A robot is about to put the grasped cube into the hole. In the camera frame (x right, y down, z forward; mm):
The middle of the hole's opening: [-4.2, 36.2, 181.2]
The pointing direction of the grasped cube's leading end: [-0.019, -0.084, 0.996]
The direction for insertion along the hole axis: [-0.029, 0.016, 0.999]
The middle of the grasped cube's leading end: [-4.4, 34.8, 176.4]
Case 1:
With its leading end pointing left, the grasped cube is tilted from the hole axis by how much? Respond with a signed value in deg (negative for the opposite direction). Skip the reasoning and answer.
-1
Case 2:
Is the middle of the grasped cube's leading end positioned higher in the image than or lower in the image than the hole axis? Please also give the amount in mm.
Higher, 1.3 mm
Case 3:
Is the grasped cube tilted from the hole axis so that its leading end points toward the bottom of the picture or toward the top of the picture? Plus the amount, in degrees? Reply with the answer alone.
Up, 6°
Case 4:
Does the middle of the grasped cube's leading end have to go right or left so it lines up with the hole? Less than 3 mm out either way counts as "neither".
neither
